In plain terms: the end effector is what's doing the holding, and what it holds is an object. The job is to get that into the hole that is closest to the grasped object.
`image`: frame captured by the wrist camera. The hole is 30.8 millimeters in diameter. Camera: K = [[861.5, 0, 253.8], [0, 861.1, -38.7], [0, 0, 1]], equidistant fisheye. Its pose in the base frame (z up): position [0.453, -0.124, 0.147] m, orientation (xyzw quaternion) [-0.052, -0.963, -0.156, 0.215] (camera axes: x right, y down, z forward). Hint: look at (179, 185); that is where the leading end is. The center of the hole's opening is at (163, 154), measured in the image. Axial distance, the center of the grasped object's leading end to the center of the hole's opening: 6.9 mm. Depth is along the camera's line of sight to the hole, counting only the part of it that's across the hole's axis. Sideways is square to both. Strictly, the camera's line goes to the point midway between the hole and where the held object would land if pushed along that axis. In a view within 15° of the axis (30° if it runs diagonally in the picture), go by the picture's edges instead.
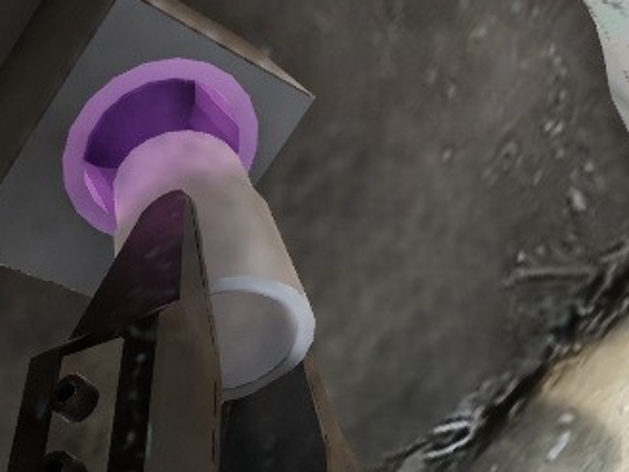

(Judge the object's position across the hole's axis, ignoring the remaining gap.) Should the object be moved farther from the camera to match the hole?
No
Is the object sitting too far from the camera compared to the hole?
Yes
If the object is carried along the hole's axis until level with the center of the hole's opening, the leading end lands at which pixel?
(166, 167)
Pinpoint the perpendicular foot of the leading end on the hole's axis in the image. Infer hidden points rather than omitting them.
(177, 172)
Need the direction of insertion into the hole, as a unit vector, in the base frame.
[0.00, 0.00, -1.00]
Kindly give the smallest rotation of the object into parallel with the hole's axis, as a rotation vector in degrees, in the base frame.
[3, -12, 0]
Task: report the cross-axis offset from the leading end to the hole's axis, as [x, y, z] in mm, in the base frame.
[0.2, -3.0, 0.0]
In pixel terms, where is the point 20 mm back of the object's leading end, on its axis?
(199, 256)
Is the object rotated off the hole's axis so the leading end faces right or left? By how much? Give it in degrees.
12 degrees right
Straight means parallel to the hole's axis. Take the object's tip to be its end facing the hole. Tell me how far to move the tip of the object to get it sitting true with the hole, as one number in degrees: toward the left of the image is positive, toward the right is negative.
12°
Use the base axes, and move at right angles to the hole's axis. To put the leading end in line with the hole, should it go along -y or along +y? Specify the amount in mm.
3 mm -y
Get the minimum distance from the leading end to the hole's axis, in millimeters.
3
